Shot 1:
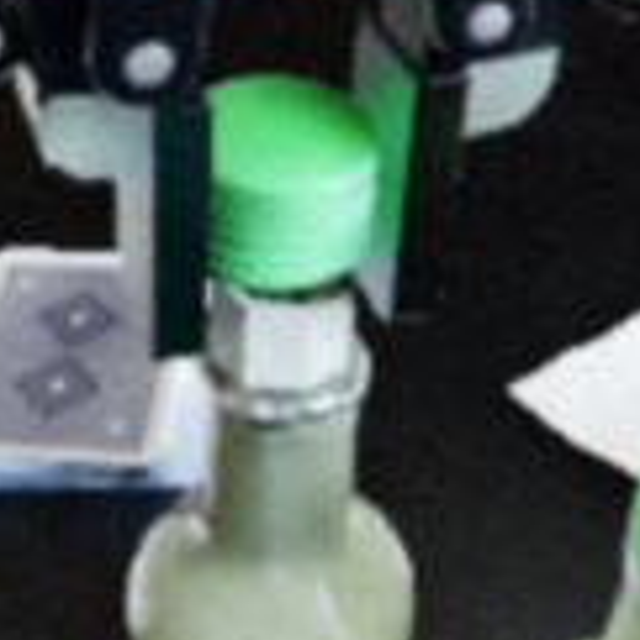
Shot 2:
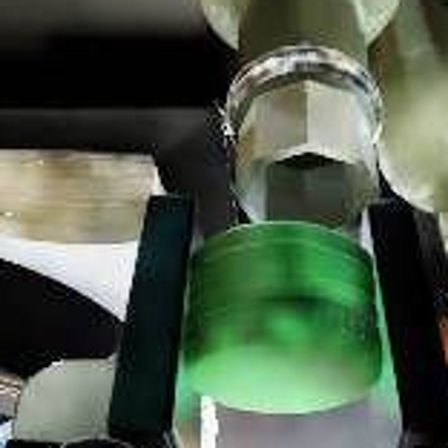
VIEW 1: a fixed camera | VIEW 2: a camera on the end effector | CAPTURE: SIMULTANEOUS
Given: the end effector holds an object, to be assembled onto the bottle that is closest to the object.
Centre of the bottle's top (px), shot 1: (285, 266)
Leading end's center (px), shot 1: (268, 232)
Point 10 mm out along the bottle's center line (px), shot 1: (288, 206)
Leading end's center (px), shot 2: (281, 268)
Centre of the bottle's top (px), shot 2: (308, 196)
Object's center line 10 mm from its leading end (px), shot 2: (282, 332)
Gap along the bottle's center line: 9.4 mm
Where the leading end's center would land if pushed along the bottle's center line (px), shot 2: (280, 217)
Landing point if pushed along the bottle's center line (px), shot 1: (266, 290)
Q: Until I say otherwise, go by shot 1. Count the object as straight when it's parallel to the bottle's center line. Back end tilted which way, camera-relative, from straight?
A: Toward the camera.
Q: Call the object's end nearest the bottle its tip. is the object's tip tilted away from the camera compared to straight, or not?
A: yes
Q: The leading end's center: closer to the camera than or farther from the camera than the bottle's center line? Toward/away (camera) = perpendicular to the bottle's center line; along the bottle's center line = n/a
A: Closer
